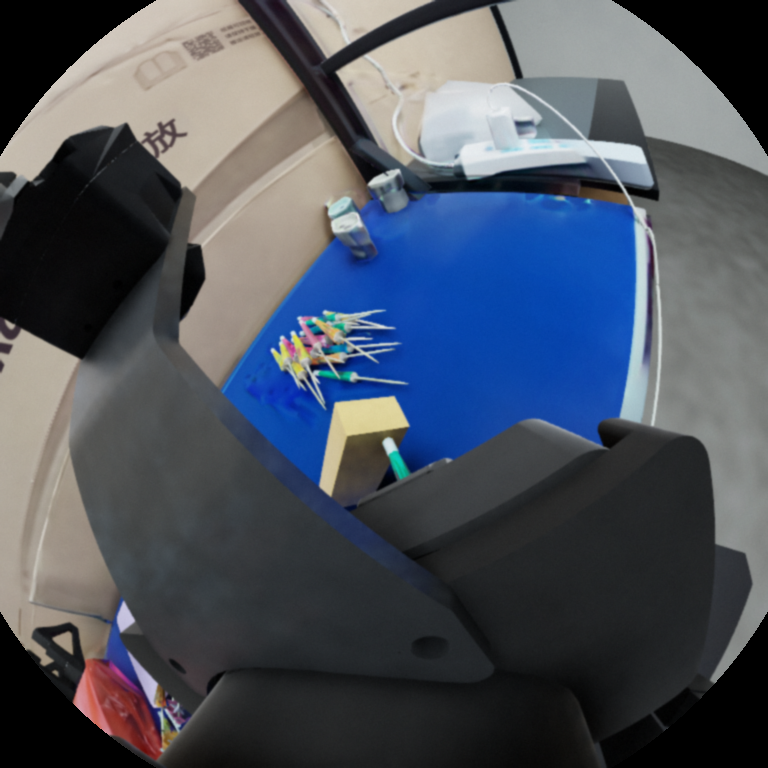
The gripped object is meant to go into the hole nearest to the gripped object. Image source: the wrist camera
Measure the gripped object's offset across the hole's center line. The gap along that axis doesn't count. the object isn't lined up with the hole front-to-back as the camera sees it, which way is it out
forward, toward the camera
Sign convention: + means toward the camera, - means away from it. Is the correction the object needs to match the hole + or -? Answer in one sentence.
The correction is -.
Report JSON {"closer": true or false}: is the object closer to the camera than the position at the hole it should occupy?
{"closer": true}
